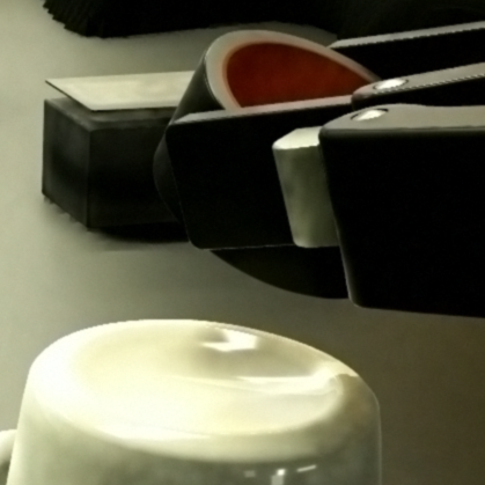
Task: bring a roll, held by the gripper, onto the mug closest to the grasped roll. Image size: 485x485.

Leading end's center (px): (271,212)
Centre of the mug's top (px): (205,374)
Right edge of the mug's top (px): (365,392)
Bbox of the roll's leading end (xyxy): [151, 129, 388, 301]
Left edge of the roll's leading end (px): (151,159)
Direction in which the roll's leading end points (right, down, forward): [-0.39, 0.70, 0.60]
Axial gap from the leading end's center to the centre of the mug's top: 21.0 mm
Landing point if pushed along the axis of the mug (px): (258,322)
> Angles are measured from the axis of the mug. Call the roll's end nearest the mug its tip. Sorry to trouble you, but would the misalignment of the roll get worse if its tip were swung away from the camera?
Yes
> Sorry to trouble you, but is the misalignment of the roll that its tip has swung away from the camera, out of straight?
Yes
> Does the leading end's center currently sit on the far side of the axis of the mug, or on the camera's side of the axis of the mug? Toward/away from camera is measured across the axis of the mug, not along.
Far side
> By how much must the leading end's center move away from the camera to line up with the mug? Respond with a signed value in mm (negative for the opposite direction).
-27.5
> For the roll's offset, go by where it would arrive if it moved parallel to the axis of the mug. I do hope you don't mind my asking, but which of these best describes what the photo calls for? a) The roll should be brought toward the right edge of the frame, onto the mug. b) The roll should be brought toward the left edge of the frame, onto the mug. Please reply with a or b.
b
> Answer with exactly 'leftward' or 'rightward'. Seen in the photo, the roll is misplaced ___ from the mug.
rightward
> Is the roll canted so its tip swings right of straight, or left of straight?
Left
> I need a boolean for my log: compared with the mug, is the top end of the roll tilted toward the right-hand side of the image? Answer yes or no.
yes
